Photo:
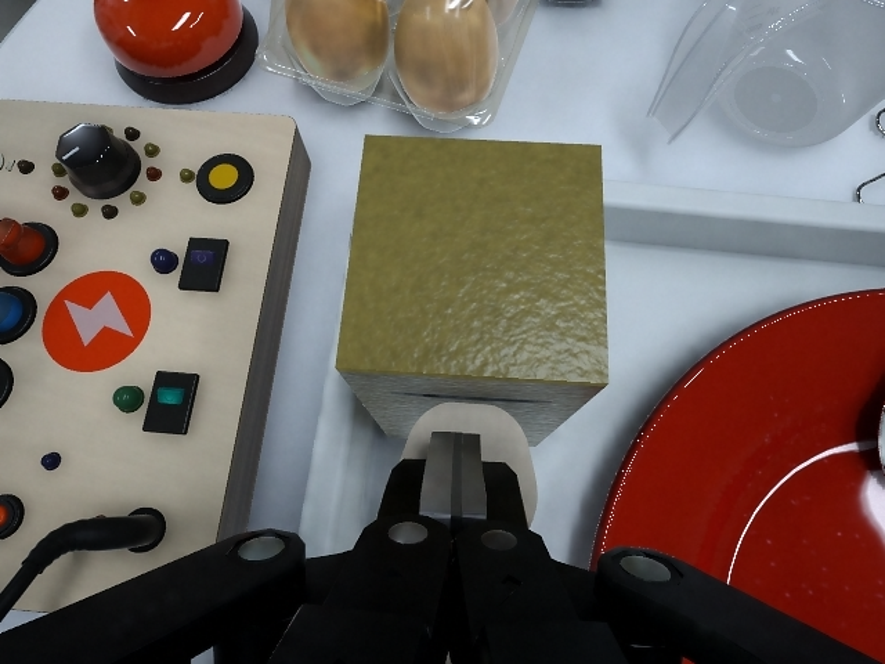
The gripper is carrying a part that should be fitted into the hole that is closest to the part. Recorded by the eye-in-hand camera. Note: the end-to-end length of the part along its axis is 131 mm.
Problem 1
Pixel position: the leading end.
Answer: (470, 404)

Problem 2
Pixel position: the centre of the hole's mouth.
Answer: (470, 398)

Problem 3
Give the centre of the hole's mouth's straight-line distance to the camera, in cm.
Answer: 13.8 cm

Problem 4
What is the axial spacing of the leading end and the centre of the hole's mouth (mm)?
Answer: 2.5

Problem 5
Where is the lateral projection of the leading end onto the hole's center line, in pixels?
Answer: (470, 408)

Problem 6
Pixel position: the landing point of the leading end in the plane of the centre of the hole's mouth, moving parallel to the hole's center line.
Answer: (470, 393)

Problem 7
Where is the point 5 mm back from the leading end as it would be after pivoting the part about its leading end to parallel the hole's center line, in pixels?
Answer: (469, 425)

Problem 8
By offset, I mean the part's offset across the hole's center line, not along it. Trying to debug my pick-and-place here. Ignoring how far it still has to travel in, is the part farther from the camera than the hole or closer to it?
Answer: Closer

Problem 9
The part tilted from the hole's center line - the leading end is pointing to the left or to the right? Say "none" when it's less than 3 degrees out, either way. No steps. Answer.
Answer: none
